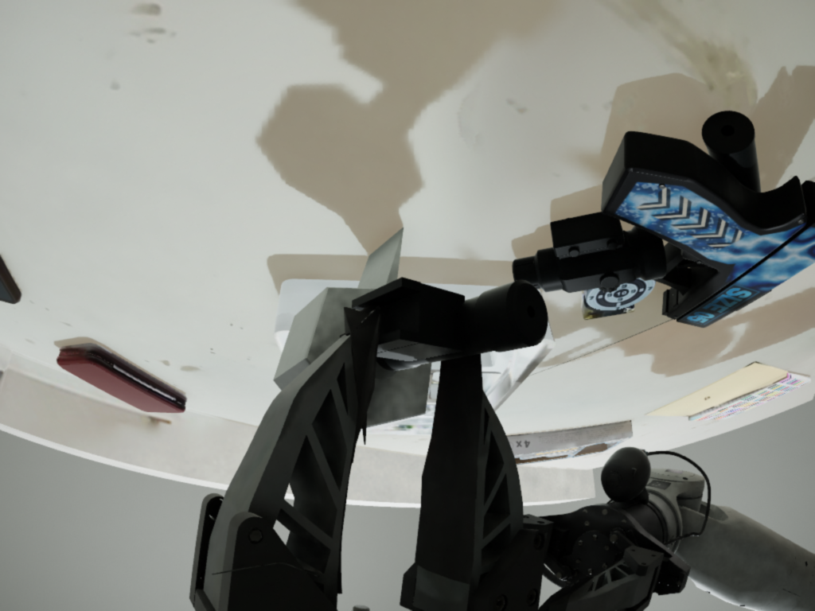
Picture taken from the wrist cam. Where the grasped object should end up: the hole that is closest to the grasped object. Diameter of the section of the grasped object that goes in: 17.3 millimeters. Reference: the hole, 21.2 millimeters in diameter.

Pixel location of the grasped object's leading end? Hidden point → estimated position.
(390, 347)

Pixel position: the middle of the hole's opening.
(377, 351)

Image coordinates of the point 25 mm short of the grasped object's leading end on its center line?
(433, 336)

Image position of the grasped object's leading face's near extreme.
(372, 356)

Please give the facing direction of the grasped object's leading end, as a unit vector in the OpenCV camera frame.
[-0.59, 0.22, 0.78]

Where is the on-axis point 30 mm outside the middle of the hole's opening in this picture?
(431, 322)

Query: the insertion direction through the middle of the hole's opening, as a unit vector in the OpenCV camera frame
[-0.62, 0.39, 0.68]

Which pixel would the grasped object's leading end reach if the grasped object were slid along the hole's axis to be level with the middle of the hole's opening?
(383, 351)

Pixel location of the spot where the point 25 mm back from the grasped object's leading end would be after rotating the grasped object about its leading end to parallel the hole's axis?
(435, 322)

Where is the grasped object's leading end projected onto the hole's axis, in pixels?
(384, 348)

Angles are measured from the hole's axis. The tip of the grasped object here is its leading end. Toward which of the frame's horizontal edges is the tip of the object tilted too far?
Toward the top edge

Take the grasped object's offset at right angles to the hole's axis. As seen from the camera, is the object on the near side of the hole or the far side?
far

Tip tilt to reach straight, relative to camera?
8.5° toward the camera.

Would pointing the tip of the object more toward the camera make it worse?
No
